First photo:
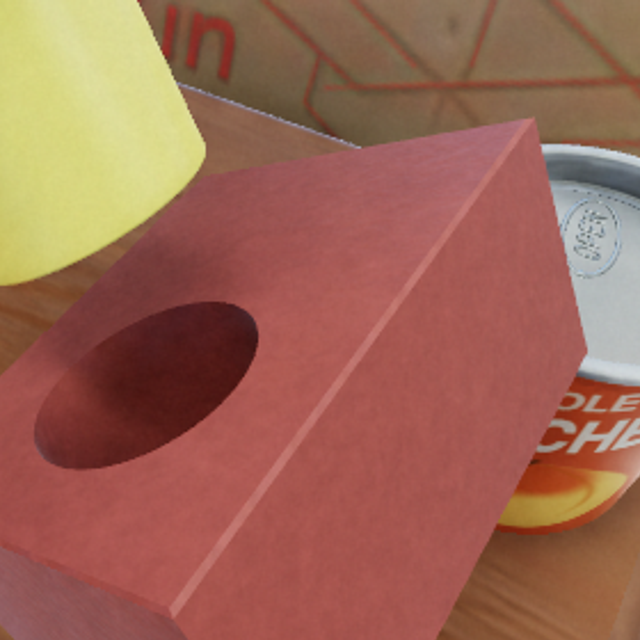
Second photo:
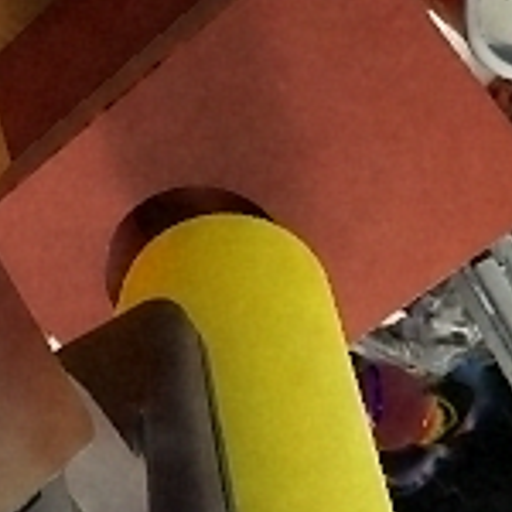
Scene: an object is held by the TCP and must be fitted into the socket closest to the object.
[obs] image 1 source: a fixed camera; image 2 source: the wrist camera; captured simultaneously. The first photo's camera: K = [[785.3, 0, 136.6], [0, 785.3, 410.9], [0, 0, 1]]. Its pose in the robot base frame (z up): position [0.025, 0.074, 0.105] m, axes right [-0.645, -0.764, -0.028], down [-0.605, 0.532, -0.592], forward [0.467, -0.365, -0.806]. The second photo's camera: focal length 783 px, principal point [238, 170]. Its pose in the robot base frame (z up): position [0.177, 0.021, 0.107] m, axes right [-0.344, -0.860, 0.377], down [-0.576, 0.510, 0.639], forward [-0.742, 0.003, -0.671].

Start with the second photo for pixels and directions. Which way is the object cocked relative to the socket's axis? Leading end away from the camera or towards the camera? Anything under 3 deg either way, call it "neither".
neither
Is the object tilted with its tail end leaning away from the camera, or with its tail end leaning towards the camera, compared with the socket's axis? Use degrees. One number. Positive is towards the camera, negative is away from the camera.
1
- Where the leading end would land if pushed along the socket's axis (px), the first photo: [168, 346]
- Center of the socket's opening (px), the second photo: [198, 273]
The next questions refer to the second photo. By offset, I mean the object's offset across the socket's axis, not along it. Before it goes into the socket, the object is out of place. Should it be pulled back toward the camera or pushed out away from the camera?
Pushed out
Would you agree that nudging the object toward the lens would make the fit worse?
Yes
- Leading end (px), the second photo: [226, 311]
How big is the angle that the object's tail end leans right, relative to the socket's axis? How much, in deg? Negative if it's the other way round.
0
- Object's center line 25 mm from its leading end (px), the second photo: [226, 421]
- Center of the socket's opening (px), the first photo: [141, 378]
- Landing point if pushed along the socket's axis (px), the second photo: [225, 250]
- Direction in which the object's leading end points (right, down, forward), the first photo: [0.47, 0.74, 0.49]
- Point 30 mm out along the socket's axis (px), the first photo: [9, 164]
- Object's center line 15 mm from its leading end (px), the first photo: [19, 87]
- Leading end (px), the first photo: [90, 210]
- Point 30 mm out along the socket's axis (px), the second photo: [191, 378]
